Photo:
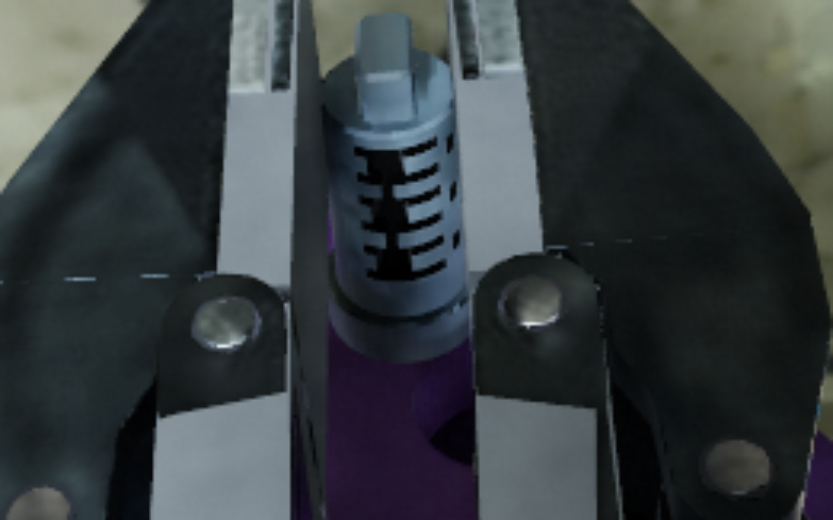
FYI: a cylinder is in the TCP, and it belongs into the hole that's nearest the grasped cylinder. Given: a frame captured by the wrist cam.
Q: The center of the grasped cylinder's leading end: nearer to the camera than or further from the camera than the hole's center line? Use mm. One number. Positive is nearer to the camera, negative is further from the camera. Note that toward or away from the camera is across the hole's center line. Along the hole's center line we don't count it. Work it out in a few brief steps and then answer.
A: Leading end at [406, 304], hole at [497, 397]
Gap along the axis ≈ 19.0 mm
Pushed straight in, it lands at [423, 444]
Its miss has a component of 38.9 px nearer to the camera
Scale that way ≈ 8.08 px/mm
Offset = 38.9 / 8.08 = 4.8 mm
=> 4.8

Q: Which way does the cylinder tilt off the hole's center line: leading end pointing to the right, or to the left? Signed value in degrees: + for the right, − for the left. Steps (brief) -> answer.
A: Leading end at [406, 304]
30 mm back along its center line: [385, 51]
If it were straight, that would be at [376, 50]
The difference has a component of 8.8 px to the right
At about 11.65 px/mm, that's 8.8 / 11.65 = 0.8 mm
Its back end leans asin(0.8 / 30) = 2° that way, so its leading end points to the left
=> -2

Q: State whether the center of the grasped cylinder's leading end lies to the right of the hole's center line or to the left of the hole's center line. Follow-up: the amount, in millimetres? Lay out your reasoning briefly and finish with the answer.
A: Leading end at [406, 304], hole at [497, 397]
Gap along the axis ≈ 19.0 mm
Pushed straight in, it lands at [423, 444]
Its miss has a component of 79.1 px to the left
Scale that way ≈ 9.96 px/mm
Offset = 79.1 / 9.96 = 7.9 mm
=> left, 7.9 mm
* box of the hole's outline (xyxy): [412, 332, 583, 469]
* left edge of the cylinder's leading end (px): [329, 311]
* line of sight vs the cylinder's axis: 44 degrees
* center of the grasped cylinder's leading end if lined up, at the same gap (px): [485, 259]
